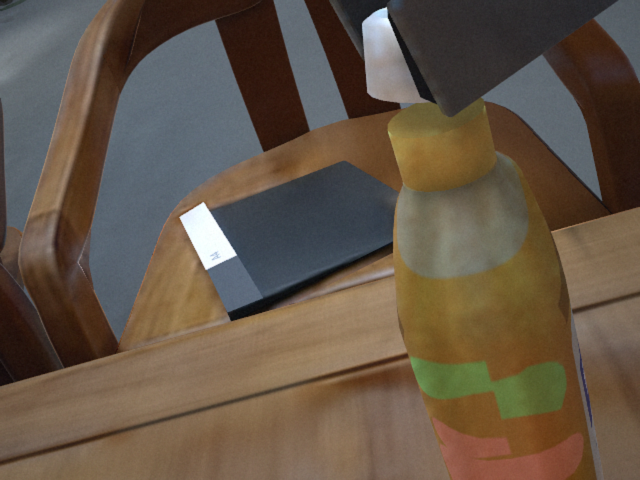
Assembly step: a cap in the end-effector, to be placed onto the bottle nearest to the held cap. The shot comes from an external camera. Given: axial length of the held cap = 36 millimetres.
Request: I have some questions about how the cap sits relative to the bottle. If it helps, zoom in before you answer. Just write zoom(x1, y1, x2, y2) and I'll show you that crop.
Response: zoom(340, 0, 560, 220)
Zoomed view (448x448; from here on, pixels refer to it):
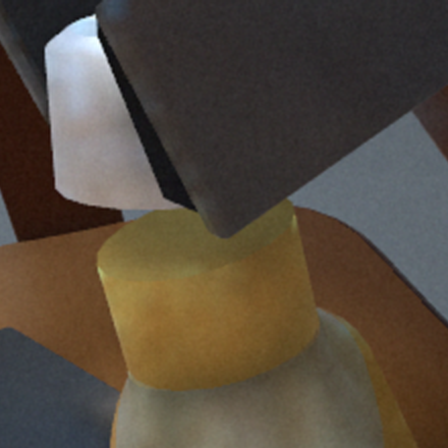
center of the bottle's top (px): (194, 233)
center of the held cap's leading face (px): (178, 175)
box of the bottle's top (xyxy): [95, 189, 296, 281]
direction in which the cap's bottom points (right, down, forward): [0.10, 0.90, 0.43]
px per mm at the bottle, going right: 8.2
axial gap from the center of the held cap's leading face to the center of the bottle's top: 5.9 mm
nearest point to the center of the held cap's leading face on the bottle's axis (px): (182, 190)
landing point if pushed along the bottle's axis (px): (189, 217)

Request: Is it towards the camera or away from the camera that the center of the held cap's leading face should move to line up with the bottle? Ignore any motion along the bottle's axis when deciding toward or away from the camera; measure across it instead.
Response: towards

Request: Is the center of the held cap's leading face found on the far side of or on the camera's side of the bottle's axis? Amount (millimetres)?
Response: far side, 5.6 mm

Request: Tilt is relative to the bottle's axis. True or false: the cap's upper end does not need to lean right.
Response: true

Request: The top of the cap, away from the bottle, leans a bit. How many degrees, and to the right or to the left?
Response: 12° to the right

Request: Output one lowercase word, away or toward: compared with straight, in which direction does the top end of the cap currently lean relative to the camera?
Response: away

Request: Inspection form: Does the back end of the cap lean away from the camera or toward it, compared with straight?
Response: The back end leans 5° away from the camera.
